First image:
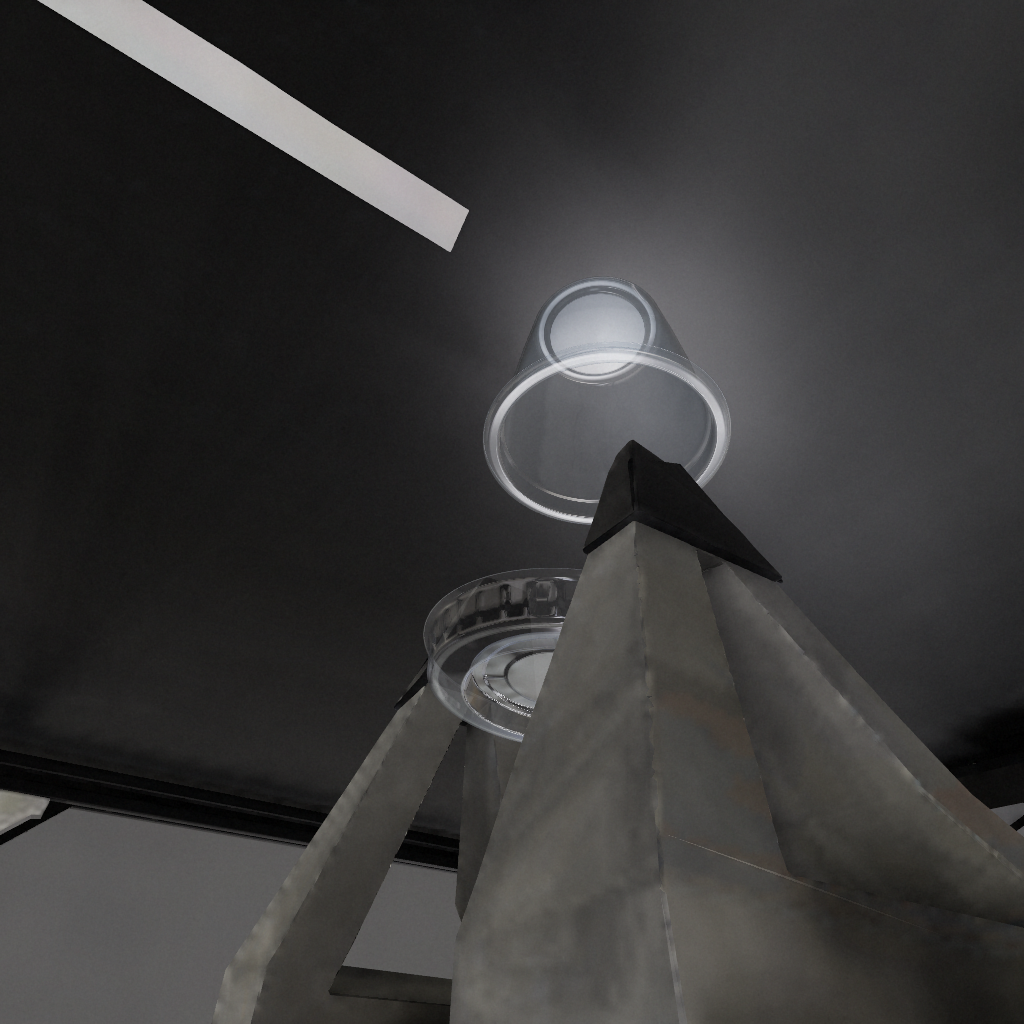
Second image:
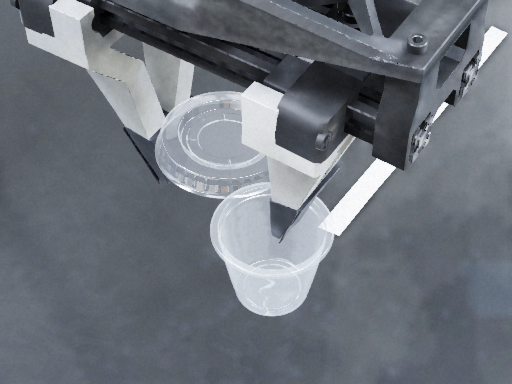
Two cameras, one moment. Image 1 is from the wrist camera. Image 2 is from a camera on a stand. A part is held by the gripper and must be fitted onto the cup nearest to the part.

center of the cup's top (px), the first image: x=604, y=450
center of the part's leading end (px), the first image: x=565, y=654
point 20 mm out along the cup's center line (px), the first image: x=610, y=540
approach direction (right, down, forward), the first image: [0.05, -0.77, 0.64]
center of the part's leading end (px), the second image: x=226, y=149
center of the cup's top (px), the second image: x=272, y=226
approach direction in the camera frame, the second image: [0.01, 0.67, 0.74]
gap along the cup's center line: 31.9 mm
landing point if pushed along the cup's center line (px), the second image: x=228, y=211
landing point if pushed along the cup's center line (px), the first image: x=564, y=506
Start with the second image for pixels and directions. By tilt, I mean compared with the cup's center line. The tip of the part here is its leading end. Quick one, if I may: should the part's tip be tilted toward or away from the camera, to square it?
Away
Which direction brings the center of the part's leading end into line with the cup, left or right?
right
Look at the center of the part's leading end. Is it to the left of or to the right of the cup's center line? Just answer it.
left
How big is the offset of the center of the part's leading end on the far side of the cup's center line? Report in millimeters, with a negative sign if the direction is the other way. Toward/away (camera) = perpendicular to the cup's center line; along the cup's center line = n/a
7.0
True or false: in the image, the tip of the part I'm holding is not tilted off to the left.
False
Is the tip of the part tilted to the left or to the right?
The tip is tilted to the left.
